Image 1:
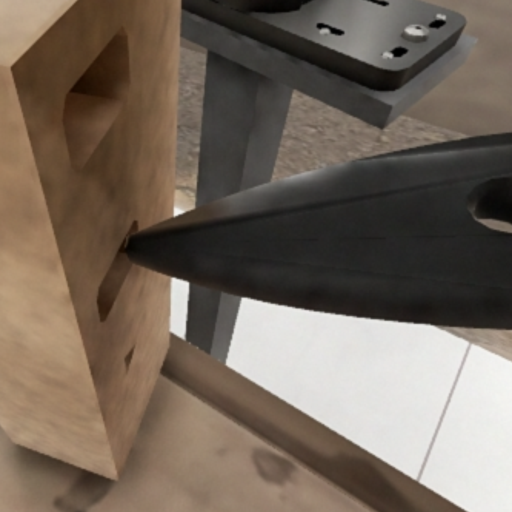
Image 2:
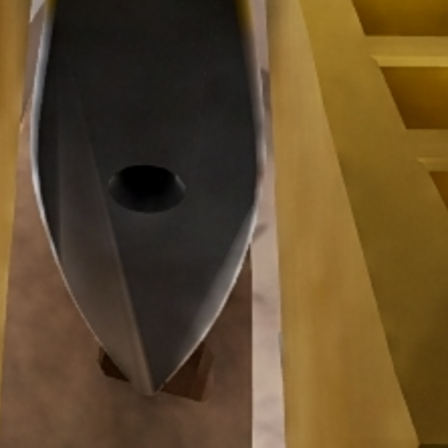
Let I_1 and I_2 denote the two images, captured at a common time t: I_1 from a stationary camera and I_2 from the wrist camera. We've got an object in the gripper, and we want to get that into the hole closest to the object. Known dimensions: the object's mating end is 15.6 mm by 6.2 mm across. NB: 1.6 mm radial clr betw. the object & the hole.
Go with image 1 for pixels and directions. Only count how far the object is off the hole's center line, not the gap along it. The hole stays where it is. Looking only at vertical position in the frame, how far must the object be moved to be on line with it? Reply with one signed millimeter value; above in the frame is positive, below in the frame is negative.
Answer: -3.8 mm
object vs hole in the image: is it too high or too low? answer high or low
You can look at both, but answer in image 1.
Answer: high
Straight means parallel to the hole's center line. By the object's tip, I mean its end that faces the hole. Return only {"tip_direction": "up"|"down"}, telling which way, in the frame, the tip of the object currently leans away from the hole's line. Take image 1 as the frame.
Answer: {"tip_direction": "down"}
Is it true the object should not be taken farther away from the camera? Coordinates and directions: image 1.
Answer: No
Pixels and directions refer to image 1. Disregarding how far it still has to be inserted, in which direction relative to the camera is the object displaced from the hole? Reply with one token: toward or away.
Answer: toward
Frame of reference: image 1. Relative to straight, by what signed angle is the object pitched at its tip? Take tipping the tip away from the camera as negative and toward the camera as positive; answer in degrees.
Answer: -3°
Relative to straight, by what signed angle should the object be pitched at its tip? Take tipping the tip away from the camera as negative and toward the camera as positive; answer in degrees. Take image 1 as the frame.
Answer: +3°
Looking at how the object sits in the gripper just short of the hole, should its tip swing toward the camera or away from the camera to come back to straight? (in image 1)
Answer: Its tip should swing 3° toward the camera.
